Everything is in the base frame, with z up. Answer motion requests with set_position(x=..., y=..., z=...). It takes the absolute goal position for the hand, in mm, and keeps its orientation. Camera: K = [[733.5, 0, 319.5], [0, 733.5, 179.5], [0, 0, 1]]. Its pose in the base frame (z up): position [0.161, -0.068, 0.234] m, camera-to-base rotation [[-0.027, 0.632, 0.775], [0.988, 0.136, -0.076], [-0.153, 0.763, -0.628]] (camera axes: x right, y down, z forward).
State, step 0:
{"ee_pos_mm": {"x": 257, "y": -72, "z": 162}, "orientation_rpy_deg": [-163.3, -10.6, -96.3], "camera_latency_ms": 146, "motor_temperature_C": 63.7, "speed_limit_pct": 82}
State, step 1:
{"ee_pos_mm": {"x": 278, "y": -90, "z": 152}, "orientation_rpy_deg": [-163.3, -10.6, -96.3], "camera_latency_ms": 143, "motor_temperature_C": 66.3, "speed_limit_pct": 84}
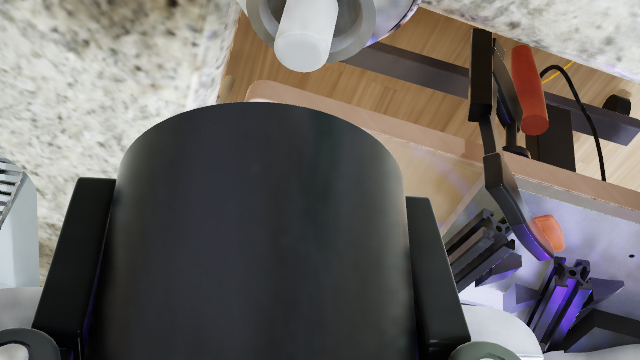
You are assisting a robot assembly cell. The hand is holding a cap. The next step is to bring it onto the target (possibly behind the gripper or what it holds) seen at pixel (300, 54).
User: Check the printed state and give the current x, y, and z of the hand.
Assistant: {"x": 278, "y": -90, "z": 152}
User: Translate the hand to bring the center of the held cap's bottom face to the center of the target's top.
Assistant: set_position(x=278, y=-90, z=113)
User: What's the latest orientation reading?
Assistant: [-163.3, -10.6, -96.3]
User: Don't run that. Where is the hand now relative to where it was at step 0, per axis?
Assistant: {"x": 21, "y": -18, "z": -10}
